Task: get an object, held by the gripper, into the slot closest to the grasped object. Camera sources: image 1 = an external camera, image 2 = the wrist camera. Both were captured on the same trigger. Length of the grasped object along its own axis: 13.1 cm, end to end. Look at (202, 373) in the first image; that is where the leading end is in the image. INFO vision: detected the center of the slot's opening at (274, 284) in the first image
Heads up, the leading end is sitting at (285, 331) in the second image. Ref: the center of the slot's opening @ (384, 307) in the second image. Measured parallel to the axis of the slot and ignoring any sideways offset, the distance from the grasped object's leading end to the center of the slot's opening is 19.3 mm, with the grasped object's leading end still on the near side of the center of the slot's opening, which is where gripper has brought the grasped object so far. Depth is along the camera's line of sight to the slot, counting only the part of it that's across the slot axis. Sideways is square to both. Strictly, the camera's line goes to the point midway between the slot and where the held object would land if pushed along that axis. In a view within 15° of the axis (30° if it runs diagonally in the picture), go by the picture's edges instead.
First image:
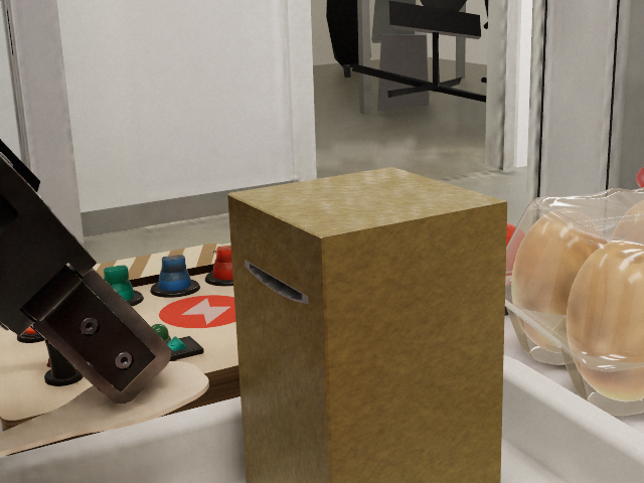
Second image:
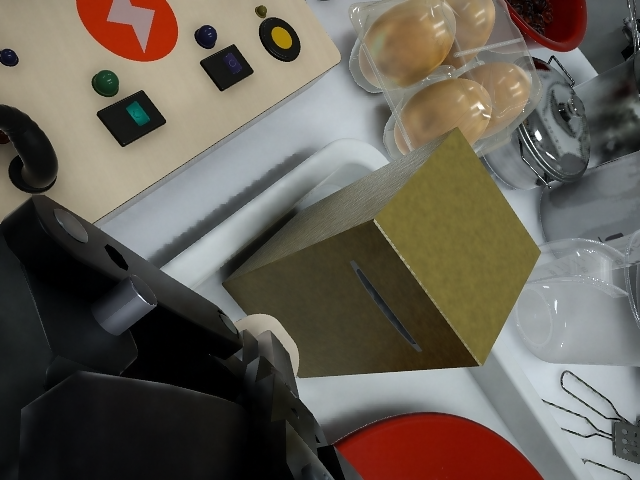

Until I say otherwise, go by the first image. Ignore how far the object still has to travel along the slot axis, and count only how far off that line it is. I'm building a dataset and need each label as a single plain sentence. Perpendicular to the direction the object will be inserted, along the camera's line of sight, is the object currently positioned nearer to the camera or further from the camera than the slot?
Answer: It is positioned further from the camera.
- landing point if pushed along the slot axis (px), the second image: (317, 295)
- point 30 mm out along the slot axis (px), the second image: (334, 374)
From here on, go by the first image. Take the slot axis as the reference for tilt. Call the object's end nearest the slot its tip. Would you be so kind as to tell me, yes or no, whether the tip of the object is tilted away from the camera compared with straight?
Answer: No
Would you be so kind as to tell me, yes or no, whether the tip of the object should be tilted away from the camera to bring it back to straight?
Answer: Yes
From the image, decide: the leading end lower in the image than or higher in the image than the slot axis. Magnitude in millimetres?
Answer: lower, 20.1 mm
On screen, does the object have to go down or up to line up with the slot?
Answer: Up
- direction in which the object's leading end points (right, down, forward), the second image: [0.63, -0.57, 0.53]
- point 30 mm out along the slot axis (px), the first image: (174, 305)
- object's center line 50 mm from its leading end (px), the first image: (28, 431)
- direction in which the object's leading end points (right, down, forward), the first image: [0.88, -0.25, 0.41]
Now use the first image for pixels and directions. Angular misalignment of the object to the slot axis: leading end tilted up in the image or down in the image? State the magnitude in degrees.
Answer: up, 4°
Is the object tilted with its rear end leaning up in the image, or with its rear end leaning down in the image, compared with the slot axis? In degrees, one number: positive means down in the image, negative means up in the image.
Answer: 4
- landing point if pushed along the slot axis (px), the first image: (262, 358)
